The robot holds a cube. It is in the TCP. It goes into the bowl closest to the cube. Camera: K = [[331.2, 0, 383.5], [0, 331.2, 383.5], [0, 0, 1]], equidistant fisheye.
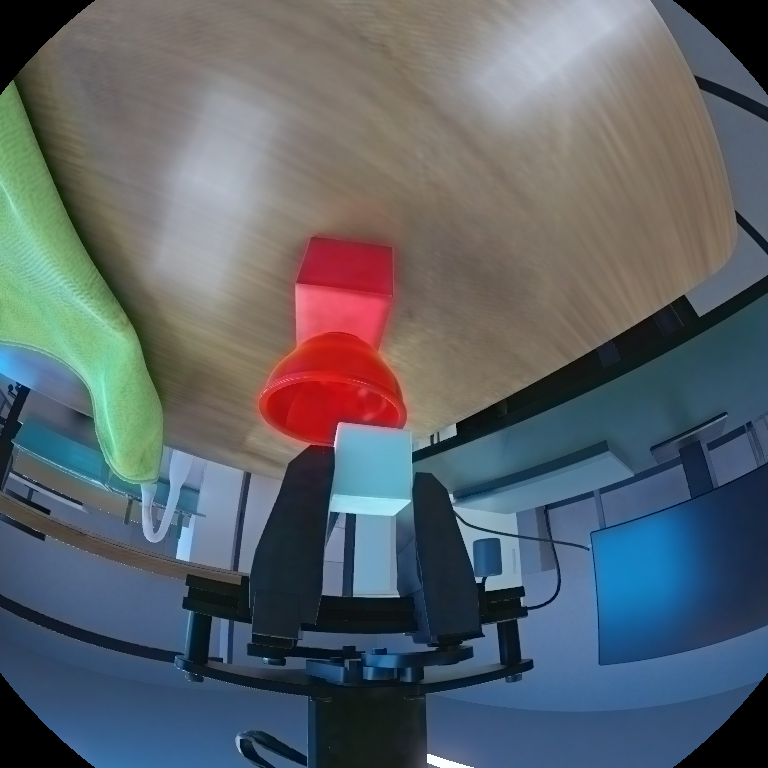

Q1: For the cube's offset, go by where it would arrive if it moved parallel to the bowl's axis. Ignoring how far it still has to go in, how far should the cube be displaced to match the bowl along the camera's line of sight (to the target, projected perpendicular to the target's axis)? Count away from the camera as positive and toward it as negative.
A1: -9.5 mm
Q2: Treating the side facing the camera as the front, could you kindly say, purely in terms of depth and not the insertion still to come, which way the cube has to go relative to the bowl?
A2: Toward the front
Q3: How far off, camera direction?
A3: 9.5 mm too far from the camera.
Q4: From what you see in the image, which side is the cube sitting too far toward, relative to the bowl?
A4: The right
